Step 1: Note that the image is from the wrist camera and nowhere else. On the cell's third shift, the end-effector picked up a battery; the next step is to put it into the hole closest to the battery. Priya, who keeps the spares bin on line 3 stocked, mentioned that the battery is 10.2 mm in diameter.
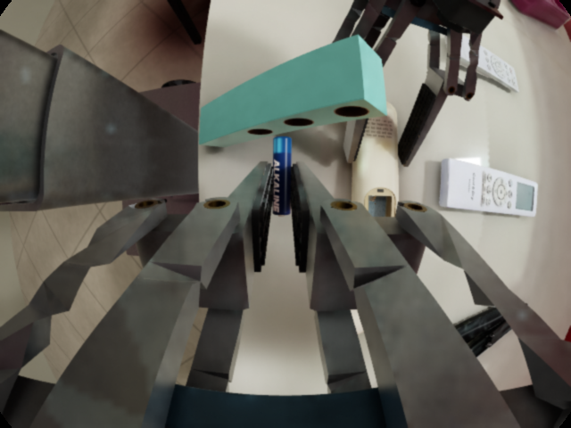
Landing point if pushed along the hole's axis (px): (282, 123)
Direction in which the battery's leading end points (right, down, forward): [0.01, -0.99, -0.12]
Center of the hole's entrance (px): (298, 122)
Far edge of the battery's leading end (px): (282, 139)
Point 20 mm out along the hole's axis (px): (298, 157)
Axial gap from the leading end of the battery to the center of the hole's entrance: 8.4 mm
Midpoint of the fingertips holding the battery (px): (281, 181)
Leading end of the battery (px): (282, 137)
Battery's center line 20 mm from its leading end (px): (282, 172)
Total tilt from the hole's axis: 1.0°
